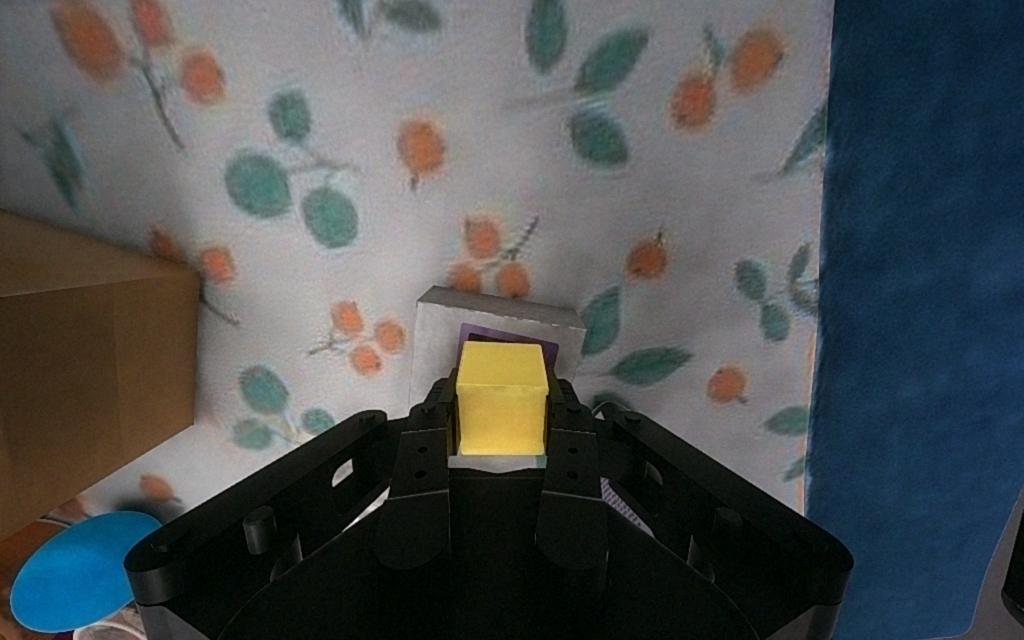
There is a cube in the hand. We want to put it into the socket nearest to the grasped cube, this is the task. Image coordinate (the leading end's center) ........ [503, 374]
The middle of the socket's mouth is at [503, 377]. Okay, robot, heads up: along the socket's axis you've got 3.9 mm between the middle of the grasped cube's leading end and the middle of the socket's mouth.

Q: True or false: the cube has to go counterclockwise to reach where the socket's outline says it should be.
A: False.

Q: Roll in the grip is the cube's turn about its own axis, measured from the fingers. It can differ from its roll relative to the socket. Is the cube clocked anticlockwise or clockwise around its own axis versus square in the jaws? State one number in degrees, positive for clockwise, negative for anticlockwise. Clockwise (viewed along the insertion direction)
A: -1

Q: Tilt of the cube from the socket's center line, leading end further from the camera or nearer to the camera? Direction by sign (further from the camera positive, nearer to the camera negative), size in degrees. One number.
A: -6

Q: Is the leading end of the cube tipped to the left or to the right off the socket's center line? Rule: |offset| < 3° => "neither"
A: neither

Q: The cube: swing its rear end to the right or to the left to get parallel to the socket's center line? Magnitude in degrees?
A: Left, 2°

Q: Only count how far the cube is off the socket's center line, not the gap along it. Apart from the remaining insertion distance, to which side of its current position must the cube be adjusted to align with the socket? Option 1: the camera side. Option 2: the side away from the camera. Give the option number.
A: 2

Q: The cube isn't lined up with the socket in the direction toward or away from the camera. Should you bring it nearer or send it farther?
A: Farther
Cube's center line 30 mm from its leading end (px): [502, 416]
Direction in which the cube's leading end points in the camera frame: [-0.01, -0.42, 0.91]
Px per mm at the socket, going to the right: 2.0
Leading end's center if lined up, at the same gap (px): [502, 381]
